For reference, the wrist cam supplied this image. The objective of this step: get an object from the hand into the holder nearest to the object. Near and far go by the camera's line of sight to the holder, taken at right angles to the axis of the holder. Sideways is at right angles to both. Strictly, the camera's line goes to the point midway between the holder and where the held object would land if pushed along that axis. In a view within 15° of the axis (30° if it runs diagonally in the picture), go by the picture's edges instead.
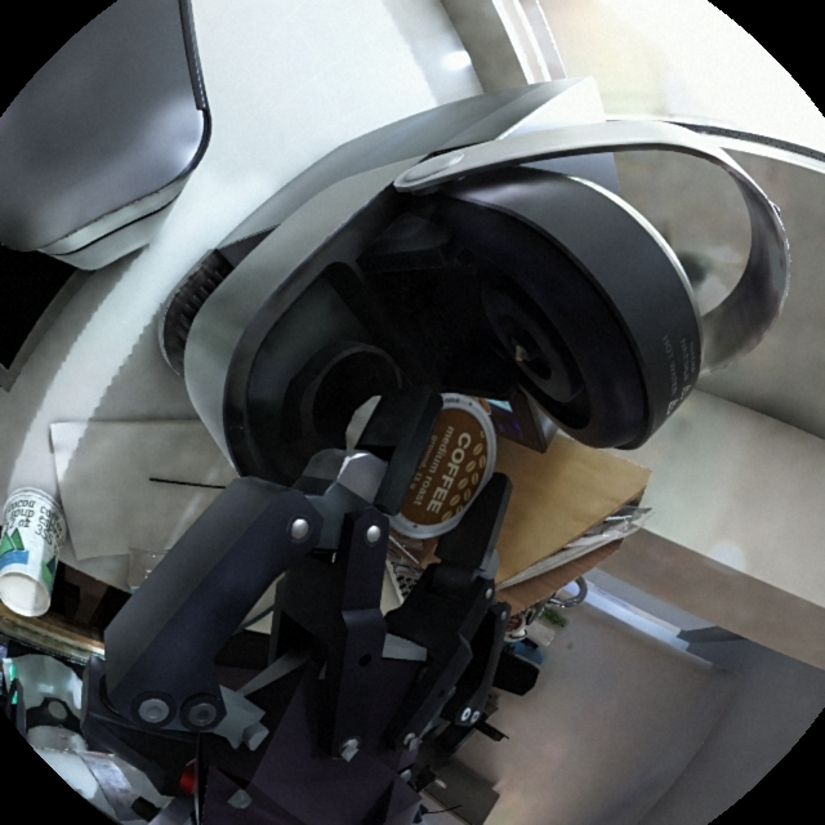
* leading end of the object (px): x=382, y=435
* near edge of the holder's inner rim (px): x=319, y=382
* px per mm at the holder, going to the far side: 1.8
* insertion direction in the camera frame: [-0.70, -0.31, 0.65]
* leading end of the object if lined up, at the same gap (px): x=369, y=409
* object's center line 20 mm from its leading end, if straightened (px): x=414, y=453
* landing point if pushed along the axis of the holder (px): x=372, y=429

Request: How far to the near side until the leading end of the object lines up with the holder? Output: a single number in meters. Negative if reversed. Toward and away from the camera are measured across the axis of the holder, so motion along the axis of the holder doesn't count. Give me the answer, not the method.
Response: 0.0142

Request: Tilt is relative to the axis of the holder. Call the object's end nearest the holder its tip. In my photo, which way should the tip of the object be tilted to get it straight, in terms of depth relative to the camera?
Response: Toward the camera

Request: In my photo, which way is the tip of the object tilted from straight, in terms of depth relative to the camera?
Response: Away from the camera

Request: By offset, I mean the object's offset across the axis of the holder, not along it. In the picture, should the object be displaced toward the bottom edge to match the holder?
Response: No

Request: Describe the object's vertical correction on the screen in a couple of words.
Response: Move it up
